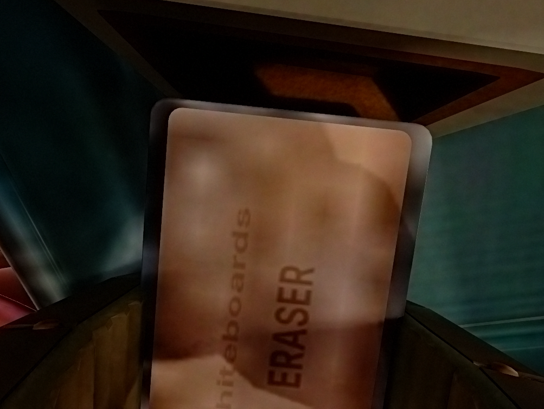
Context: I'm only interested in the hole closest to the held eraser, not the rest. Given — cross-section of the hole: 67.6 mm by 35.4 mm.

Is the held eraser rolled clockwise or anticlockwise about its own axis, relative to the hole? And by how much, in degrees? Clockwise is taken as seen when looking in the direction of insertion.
clockwise, 1°
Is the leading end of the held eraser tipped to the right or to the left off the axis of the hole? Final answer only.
left
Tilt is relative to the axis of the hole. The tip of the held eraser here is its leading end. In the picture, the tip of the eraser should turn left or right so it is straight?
right
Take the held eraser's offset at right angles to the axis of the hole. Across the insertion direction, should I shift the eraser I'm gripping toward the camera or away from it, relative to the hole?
I should shift it toward the camera.
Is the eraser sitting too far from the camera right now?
Yes
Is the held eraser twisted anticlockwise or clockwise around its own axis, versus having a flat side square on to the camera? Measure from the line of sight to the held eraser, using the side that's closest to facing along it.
clockwise
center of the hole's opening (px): (304, 87)
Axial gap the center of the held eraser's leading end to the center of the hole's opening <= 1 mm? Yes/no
no
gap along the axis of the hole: 7.8 mm
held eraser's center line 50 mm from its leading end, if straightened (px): (260, 298)
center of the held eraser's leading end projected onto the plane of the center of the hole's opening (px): (292, 95)
